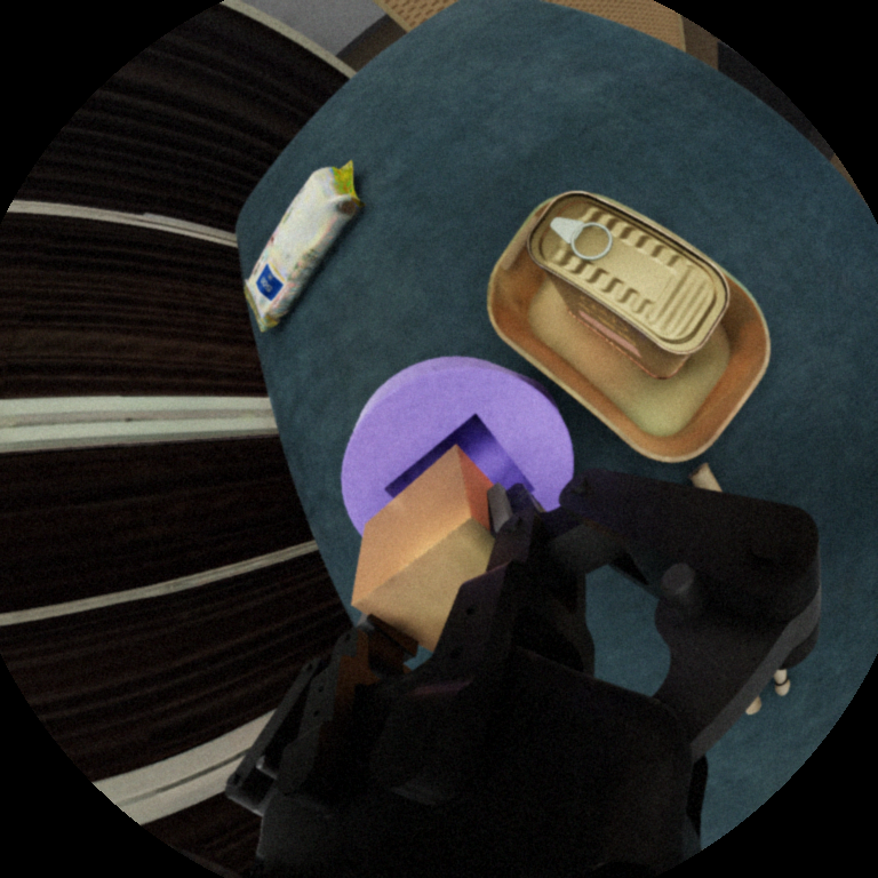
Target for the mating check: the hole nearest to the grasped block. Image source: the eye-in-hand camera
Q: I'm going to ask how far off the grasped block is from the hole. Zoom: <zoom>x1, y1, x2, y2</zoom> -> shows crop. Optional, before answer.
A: <zoom>290, 350, 590, 650</zoom>
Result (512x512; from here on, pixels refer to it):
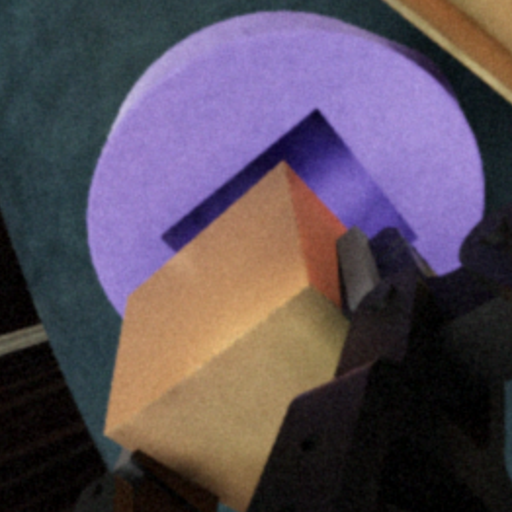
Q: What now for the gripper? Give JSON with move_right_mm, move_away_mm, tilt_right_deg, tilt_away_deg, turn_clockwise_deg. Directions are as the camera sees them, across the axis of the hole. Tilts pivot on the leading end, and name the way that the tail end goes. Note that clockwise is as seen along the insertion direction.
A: {"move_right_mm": 10.5, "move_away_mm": -0.5, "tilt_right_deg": 0, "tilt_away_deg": 2, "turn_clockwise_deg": 2}
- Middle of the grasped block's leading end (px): [269, 293]
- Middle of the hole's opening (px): [295, 237]
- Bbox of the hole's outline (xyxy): [158, 108, 421, 340]
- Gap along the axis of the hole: 22.8 mm
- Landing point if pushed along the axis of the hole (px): [260, 247]
